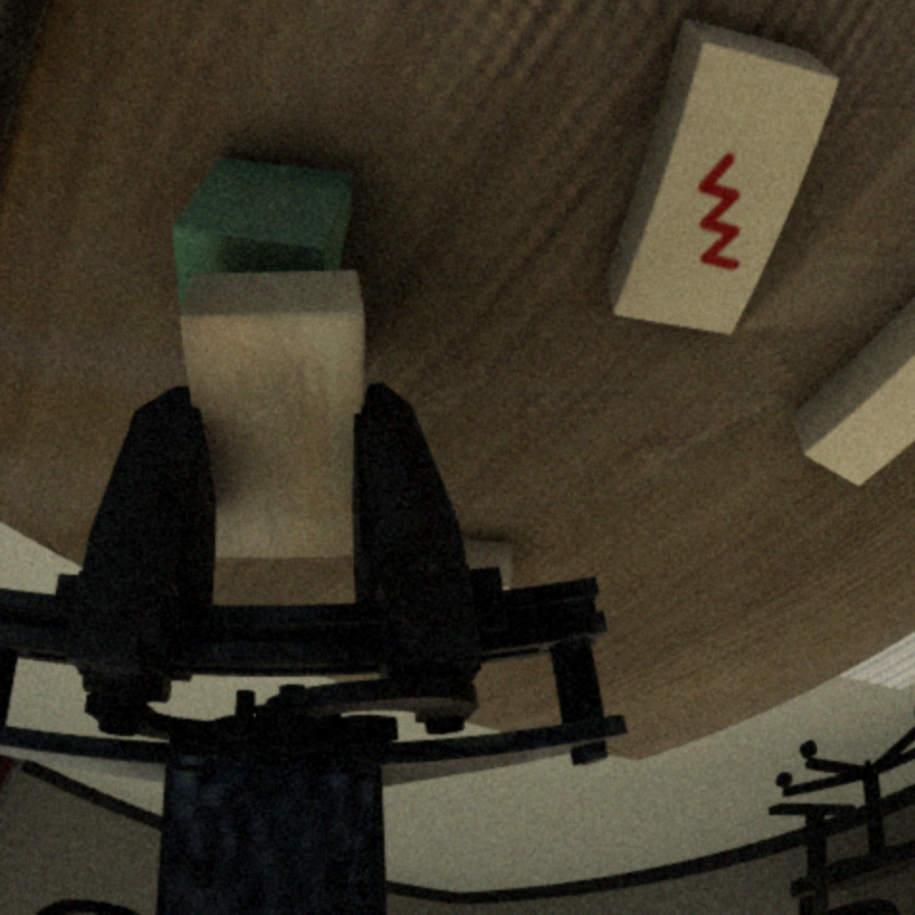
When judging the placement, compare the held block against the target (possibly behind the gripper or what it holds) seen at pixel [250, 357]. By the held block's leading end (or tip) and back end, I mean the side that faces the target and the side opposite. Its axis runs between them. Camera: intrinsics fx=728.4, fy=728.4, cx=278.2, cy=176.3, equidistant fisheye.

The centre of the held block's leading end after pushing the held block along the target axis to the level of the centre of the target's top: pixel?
[296, 367]

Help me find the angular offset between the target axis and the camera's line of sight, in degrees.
46.4 degrees

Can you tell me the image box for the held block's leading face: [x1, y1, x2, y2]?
[190, 266, 361, 509]

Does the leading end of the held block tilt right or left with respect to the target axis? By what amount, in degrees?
Left, 10.6 degrees

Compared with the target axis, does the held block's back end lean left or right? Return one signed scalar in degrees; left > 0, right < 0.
-10.6

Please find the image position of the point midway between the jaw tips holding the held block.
[281, 422]

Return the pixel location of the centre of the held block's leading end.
[283, 404]

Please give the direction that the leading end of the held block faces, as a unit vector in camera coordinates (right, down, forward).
[0.02, -0.35, 0.94]

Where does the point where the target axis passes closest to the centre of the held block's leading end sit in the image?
[234, 394]

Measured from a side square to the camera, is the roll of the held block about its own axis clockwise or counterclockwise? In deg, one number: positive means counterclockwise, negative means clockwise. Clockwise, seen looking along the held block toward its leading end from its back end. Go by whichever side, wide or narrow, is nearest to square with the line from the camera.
+3.8

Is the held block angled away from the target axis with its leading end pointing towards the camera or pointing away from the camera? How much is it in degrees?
Away, 12.2 degrees

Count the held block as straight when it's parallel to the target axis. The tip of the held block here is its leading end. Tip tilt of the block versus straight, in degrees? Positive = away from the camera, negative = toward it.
+12.2°

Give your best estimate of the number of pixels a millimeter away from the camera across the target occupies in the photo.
3.3

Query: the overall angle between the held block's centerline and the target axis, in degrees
16.1 degrees
